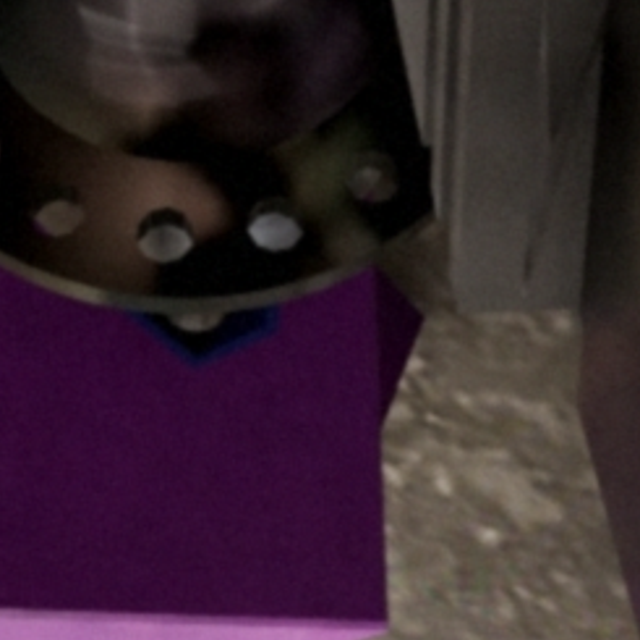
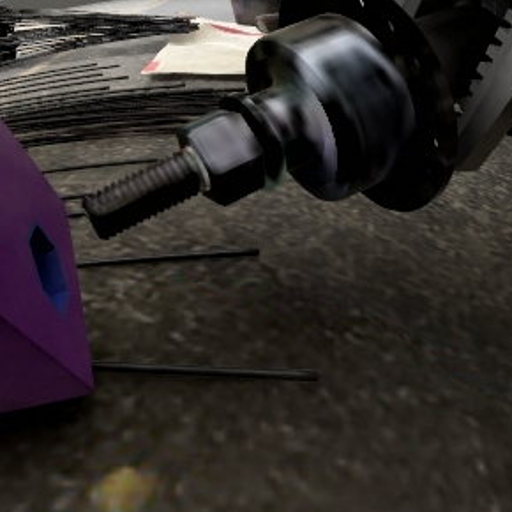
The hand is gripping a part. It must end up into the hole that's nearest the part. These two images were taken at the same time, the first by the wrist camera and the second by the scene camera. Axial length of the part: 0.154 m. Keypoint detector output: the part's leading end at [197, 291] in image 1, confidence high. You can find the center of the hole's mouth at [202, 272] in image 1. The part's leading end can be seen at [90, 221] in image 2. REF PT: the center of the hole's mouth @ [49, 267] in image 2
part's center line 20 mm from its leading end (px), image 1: [195, 194]
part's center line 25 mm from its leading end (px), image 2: [229, 152]
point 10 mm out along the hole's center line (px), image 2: [107, 249]
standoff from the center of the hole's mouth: 9 mm
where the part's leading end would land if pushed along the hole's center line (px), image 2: [36, 240]
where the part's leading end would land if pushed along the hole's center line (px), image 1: [172, 319]

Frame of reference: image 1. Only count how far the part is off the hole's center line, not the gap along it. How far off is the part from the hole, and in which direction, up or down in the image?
4 mm down

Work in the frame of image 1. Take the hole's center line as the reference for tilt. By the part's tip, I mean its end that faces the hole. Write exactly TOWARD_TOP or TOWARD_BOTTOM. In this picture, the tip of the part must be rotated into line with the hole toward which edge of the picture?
TOWARD_TOP

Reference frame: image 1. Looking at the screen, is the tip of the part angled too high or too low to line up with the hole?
Too low

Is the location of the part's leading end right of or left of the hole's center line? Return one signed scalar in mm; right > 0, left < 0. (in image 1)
-3

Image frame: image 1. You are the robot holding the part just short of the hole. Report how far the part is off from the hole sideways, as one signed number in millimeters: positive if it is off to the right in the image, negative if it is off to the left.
-3 mm

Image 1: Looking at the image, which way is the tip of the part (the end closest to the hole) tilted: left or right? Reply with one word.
right

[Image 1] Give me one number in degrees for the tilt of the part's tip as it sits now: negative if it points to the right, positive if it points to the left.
-14.8°

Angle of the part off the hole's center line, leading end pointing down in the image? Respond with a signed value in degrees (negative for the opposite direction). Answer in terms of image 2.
8.9

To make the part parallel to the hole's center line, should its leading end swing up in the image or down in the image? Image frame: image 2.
up
